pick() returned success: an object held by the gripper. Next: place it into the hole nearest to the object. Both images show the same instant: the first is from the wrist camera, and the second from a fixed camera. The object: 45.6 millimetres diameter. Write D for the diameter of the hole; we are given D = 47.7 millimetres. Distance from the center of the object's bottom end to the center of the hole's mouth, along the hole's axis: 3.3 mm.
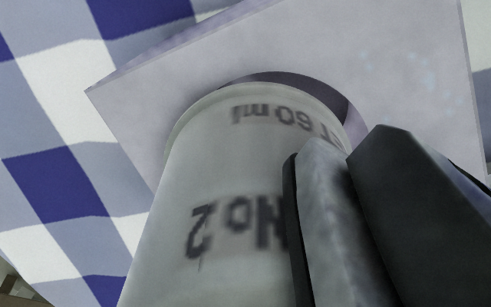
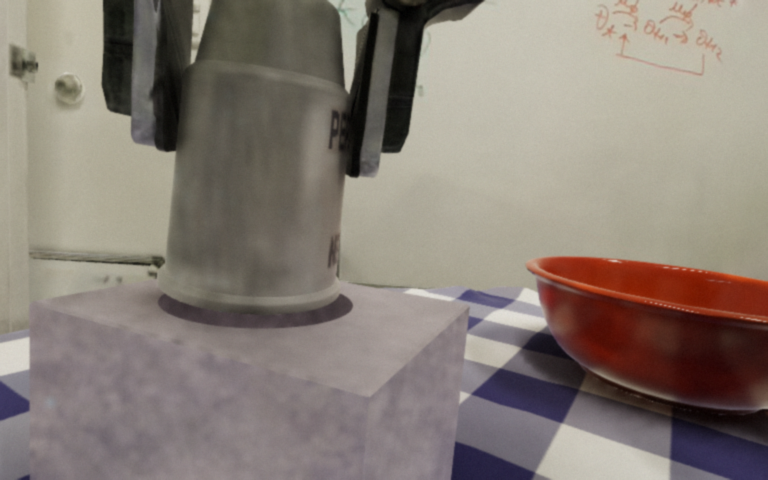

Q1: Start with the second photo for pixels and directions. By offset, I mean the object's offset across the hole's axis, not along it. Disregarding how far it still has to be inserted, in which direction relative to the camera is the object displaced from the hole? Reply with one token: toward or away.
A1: away
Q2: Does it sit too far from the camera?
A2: Yes.
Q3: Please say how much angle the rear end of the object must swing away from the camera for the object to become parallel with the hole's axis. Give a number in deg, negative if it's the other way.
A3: +5
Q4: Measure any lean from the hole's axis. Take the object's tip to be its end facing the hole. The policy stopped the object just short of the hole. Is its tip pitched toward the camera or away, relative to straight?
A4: Its tip is pitched away from the camera.
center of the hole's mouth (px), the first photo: (274, 164)
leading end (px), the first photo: (257, 170)
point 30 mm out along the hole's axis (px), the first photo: (268, 250)
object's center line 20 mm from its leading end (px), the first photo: (258, 225)
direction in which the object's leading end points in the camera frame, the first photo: [0.02, -0.50, 0.87]
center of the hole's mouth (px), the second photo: (260, 299)
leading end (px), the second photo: (253, 283)
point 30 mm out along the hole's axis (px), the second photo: (267, 182)
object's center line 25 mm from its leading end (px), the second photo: (262, 189)
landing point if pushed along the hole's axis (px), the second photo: (252, 295)
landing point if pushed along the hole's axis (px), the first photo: (258, 163)
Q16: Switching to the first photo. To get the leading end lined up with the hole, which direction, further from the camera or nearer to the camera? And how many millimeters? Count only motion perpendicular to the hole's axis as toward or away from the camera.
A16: 0.4 mm nearer
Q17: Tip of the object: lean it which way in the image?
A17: Right
